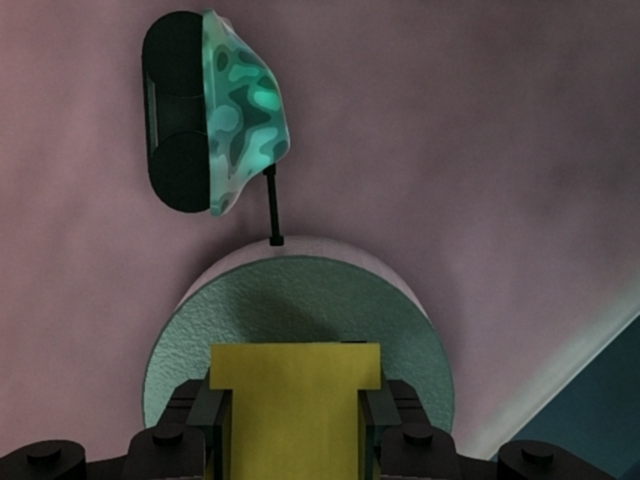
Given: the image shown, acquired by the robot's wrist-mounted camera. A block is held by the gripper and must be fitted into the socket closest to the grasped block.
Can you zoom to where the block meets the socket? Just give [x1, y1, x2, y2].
[110, 190, 400, 480]
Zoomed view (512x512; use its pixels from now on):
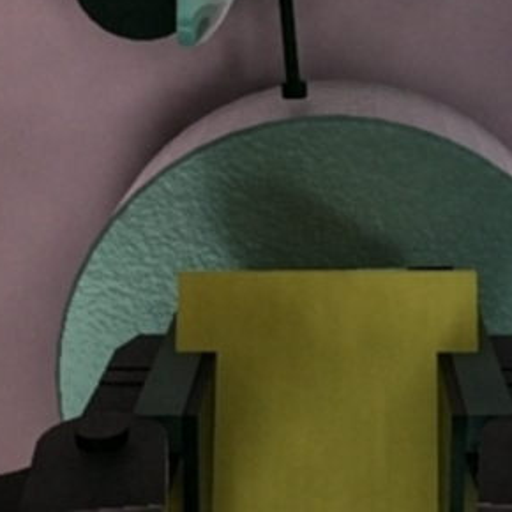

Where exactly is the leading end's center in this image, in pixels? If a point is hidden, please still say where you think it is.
[328, 387]

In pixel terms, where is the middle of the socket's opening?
[332, 386]

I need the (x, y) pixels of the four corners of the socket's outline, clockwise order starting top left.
[196, 274], [458, 265], [463, 493], [211, 502]

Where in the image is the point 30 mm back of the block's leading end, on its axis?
[327, 413]

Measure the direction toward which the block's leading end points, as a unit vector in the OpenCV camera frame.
[-0.03, 0.15, 0.99]

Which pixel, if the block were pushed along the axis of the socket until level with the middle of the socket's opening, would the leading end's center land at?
[330, 343]

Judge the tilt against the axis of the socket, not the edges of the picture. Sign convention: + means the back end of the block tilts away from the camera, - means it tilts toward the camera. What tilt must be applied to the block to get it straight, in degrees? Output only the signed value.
+20

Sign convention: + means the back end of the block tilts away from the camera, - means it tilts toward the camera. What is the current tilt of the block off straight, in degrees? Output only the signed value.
-20

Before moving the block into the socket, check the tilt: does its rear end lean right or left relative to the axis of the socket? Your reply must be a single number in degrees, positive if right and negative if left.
0

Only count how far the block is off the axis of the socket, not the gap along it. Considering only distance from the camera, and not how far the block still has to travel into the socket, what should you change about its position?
Move it farther from the camera

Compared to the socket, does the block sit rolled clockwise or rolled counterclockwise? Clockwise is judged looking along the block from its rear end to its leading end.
clockwise

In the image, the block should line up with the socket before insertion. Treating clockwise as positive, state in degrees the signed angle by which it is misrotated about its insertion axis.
+2°

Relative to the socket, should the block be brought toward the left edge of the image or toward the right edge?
It should be brought toward the right edge.

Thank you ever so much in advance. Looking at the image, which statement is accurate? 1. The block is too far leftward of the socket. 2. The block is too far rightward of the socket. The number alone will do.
1

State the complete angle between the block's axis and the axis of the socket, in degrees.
20°
